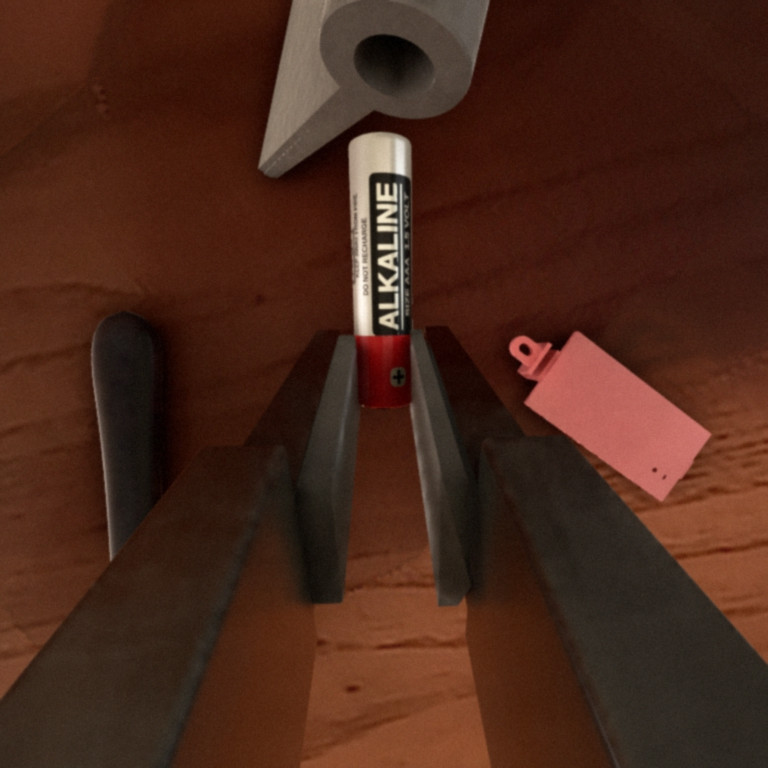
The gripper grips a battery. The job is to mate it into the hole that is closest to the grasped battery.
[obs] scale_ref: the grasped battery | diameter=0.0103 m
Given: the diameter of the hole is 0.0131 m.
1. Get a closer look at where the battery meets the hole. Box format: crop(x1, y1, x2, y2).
crop(100, 0, 540, 440)
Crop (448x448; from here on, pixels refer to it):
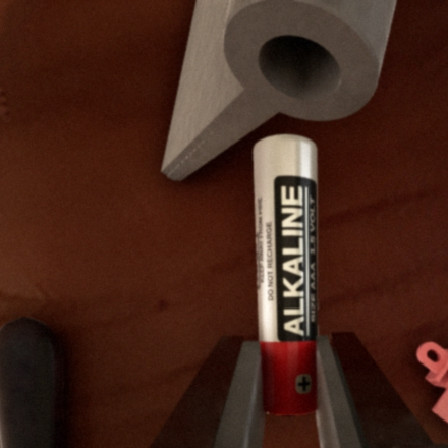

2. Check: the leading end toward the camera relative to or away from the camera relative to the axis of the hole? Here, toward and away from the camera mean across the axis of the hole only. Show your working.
Leading end at (284, 146), hole at (299, 71)
Gap along the axis ≈ 10.2 mm
Pushed straight in, it lands at (299, 82)
Its miss has a component of 11.4 px away from the camera
Scale that way ≈ 4.42 px/mm
Offset = 11.4 / 4.42 = 2.6 mm
Answer: Away

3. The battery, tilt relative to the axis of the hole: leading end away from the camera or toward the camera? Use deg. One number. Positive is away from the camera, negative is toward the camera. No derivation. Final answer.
-5

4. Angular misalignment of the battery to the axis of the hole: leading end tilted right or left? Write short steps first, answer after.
Leading end at (284, 146)
30 mm back along its center line: (288, 334)
If it were straight, that would be at (244, 329)
The difference has a component of 44.6 px right
At about 5.92 px/mm, that's 44.6 / 5.92 = 7.5 mm
Its rear end leans asin(7.5 / 30) = 14° that way, so its leading end points left
Answer: Left
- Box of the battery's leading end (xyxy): [253, 132, 316, 159]
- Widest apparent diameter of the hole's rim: 87 px
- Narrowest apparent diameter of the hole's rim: 60 px
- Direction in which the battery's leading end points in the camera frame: [-0.02, -0.99, -0.16]
